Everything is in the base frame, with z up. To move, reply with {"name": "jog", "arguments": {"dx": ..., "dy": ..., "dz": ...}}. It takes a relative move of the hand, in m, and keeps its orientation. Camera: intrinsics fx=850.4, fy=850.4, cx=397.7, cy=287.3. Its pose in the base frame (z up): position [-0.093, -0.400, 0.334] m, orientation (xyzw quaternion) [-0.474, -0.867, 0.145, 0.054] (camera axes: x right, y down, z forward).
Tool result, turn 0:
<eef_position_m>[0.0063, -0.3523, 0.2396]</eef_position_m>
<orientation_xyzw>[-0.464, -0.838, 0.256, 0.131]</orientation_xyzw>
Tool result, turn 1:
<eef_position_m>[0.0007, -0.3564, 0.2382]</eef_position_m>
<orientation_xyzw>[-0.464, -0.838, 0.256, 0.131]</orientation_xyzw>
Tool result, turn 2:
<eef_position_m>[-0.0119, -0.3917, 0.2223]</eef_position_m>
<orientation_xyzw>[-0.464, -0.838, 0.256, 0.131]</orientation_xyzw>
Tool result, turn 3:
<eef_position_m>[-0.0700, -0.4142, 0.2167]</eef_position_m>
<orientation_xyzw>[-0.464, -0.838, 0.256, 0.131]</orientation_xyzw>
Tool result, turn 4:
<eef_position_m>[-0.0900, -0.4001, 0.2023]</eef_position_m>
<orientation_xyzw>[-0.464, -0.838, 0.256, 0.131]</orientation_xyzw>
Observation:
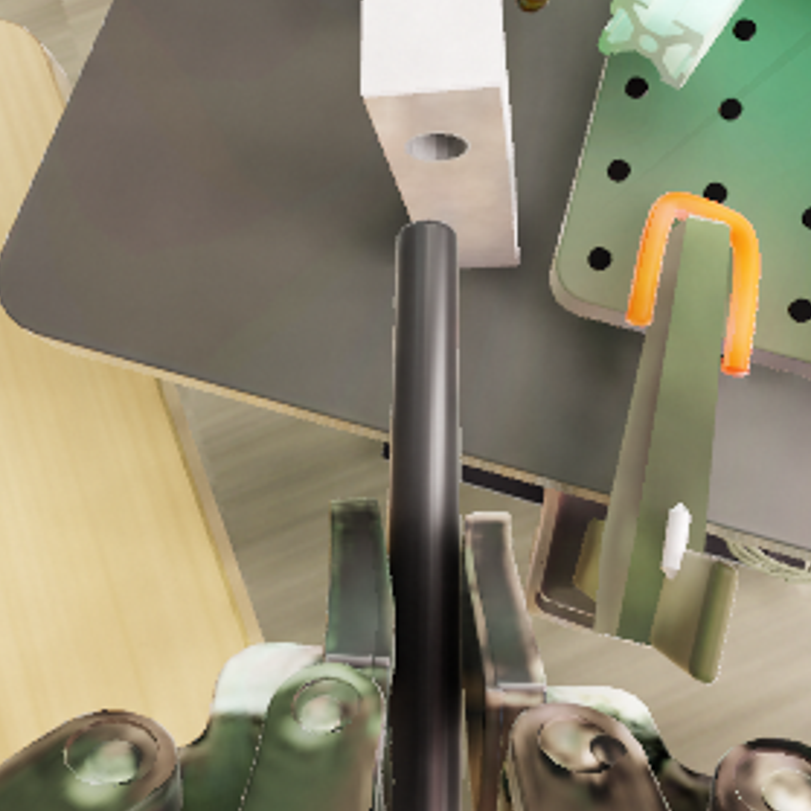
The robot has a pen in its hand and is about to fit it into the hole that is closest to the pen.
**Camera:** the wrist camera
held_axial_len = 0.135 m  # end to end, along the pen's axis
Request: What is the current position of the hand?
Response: [-0.0900, -0.4001, 0.2023]

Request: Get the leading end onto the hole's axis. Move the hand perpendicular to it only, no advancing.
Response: {"name": "jog", "arguments": {"dx": -0.0010, "dy": 0.0016, "dz": -0.0025}}

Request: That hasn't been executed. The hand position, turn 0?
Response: [0.0063, -0.3523, 0.2396]
